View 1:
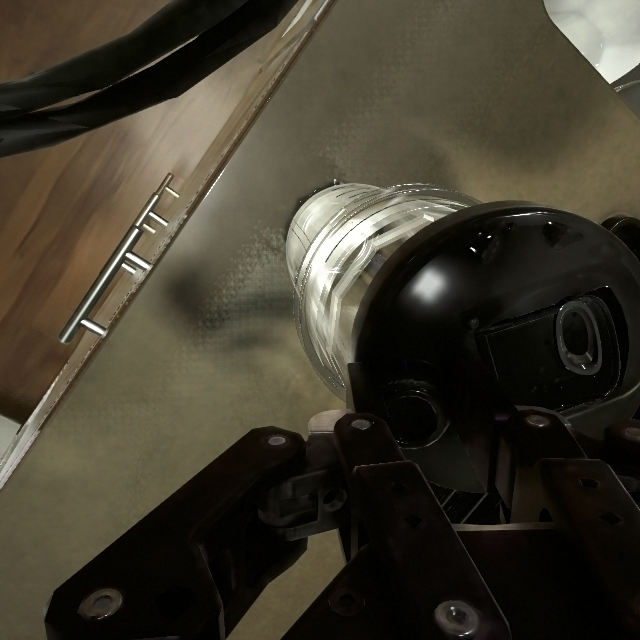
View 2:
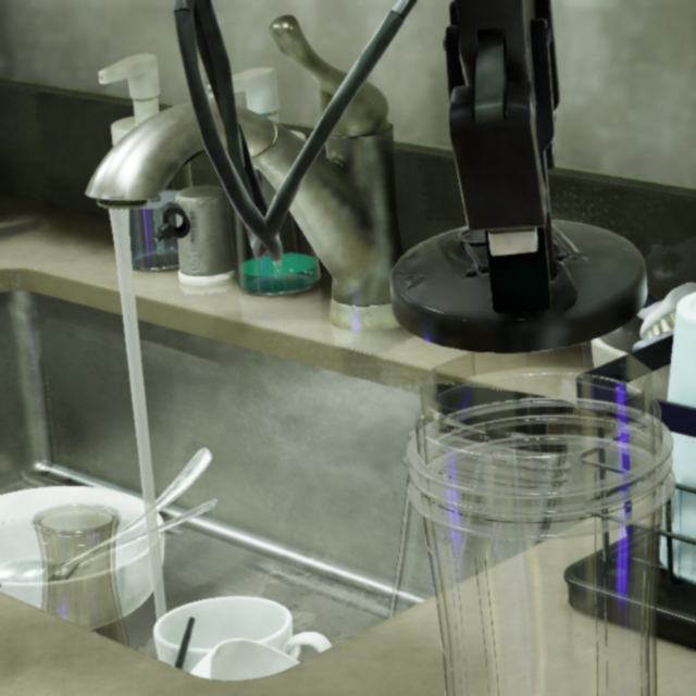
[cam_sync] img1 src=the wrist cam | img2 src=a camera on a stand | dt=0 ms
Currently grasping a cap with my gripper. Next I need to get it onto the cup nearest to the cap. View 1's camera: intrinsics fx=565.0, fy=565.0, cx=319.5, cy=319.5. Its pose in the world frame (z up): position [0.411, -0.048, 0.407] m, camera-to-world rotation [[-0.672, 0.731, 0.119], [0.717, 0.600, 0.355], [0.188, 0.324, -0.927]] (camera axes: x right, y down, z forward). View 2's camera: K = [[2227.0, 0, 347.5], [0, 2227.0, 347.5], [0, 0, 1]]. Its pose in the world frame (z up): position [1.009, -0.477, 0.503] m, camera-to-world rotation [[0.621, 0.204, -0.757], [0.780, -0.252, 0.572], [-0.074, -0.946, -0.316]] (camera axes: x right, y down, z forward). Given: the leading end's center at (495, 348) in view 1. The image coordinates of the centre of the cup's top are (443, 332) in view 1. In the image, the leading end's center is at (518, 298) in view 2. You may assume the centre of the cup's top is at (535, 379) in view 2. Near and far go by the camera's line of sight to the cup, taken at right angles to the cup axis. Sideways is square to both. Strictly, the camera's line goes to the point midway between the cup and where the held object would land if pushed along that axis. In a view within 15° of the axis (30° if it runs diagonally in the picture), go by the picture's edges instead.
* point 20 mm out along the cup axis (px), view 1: (465, 352)
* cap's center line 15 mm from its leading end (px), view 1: (512, 367)
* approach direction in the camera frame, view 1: [-0.19, -0.32, 0.93]
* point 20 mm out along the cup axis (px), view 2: (533, 329)
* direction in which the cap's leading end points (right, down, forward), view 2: [0.09, 0.90, 0.43]
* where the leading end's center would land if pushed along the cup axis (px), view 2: (522, 375)
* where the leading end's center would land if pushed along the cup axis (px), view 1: (456, 318)
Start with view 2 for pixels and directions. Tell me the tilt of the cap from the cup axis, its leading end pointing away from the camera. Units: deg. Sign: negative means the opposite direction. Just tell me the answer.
7.1
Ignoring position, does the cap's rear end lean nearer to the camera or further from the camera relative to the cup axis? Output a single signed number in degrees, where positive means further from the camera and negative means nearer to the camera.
-7.1
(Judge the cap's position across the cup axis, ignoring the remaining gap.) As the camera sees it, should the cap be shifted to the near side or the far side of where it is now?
the near side
